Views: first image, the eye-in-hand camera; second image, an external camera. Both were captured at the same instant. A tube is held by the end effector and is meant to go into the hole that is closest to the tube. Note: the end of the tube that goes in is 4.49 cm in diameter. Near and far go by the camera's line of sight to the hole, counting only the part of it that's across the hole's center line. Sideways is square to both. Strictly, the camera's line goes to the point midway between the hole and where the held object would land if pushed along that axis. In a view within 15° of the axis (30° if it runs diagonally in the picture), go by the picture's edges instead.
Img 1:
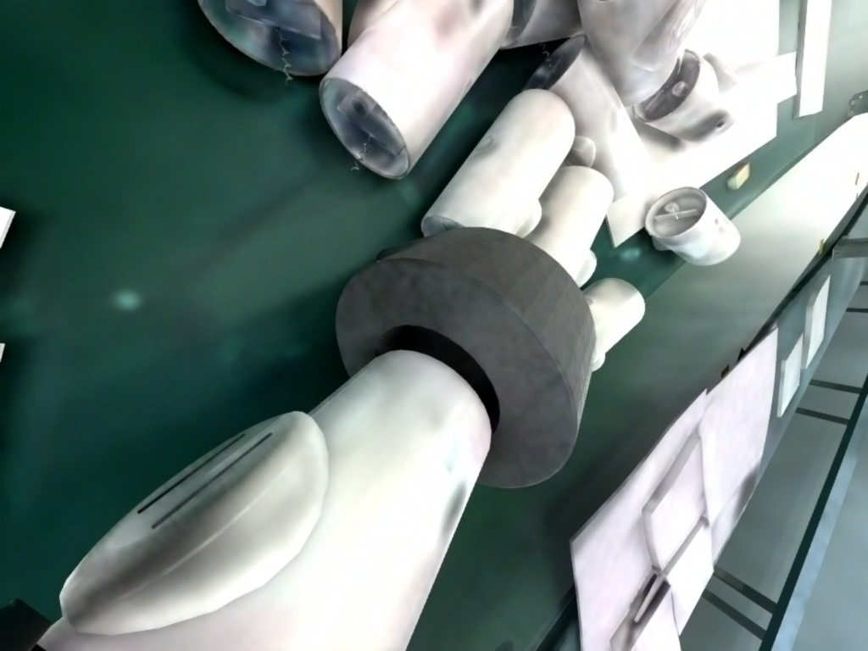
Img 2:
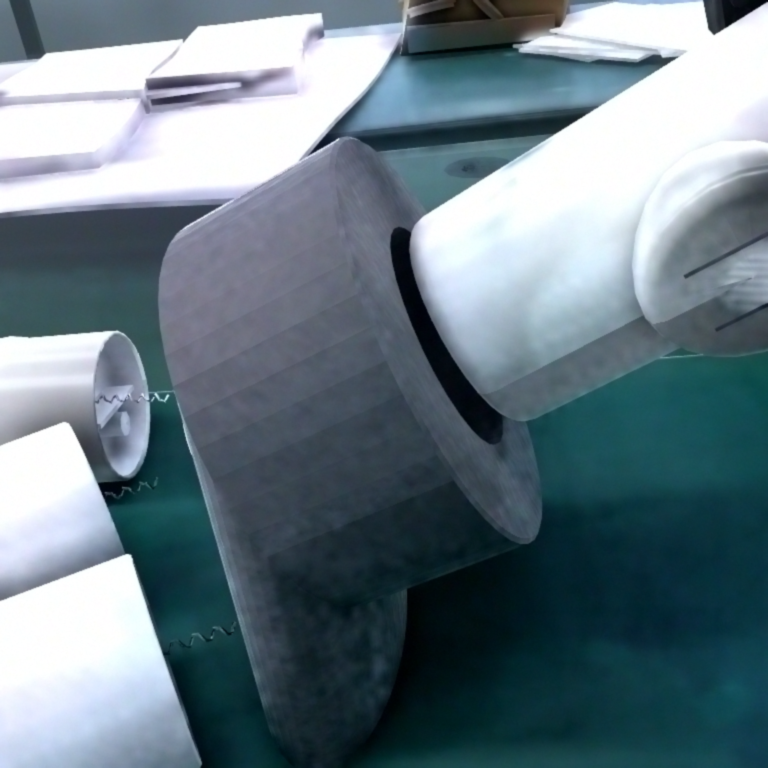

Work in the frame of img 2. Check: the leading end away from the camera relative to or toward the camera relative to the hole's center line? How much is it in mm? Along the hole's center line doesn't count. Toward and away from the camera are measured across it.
away, 5.8 mm

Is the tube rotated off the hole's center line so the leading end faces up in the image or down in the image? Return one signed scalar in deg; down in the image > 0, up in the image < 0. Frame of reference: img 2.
3.7

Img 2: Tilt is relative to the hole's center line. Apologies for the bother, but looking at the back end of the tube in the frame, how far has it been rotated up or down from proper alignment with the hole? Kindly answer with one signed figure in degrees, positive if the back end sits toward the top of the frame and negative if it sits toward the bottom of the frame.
+3.7°

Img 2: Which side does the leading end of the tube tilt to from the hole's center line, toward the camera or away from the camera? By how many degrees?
away, 3.8 degrees

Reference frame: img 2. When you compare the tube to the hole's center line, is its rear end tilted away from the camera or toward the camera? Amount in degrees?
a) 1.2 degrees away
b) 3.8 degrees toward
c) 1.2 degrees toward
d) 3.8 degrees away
b
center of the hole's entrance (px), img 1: (430, 389)
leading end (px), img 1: (426, 407)
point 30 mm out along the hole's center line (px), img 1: (363, 467)
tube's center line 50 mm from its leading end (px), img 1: (293, 583)
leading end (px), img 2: (466, 324)
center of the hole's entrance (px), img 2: (449, 334)
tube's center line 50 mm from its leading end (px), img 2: (707, 191)
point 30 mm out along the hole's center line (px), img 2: (596, 266)
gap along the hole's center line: 2.6 mm
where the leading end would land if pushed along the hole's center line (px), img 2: (455, 330)
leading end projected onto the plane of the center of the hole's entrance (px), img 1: (430, 401)

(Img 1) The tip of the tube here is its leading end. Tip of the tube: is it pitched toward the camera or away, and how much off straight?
Away, 5.0°

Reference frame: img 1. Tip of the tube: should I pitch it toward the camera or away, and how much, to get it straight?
Toward, 5.0°
